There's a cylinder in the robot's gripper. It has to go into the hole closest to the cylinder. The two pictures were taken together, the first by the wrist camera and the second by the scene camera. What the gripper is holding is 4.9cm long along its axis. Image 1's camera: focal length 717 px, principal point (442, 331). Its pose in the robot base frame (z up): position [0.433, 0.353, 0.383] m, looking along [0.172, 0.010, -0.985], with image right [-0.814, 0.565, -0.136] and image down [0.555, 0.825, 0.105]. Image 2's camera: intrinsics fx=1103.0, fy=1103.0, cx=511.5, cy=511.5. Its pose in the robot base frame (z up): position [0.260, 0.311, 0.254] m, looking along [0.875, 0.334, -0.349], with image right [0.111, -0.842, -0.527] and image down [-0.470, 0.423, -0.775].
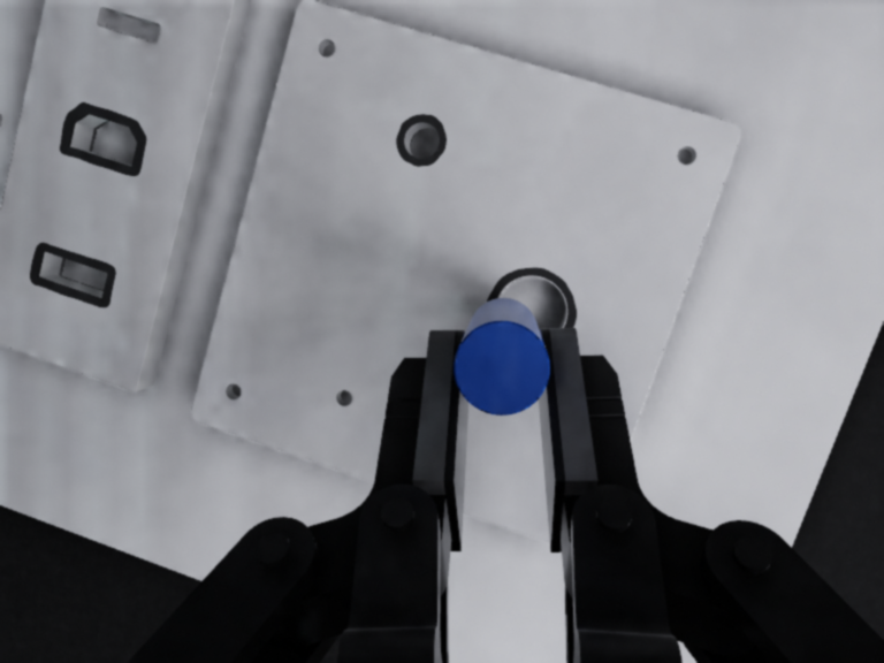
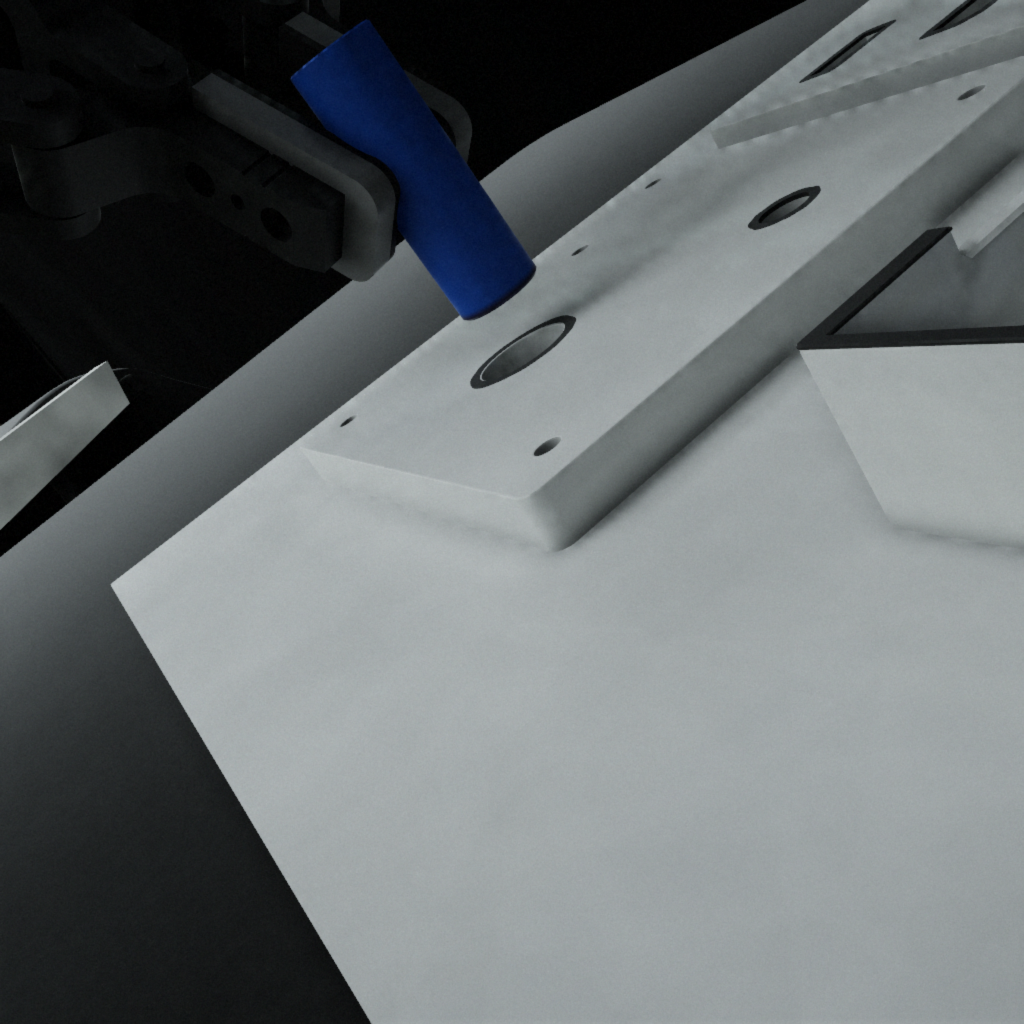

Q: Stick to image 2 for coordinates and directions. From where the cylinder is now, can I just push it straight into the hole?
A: Not yet. Tilt the cylinder's back end 3° right, pivoting on its leading end. Move the cylinder 2 mm left and 7 mm to the near side. Then guide it straight in.
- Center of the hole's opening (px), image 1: (531, 311)
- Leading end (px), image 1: (503, 331)
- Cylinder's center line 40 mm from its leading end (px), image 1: (501, 359)
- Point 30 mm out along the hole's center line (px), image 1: (529, 322)
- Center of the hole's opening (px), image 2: (521, 351)
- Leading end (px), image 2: (500, 294)
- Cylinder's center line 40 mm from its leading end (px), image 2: (362, 97)
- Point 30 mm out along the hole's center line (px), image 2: (426, 201)
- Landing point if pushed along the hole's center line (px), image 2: (527, 336)
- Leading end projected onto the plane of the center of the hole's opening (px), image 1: (505, 328)
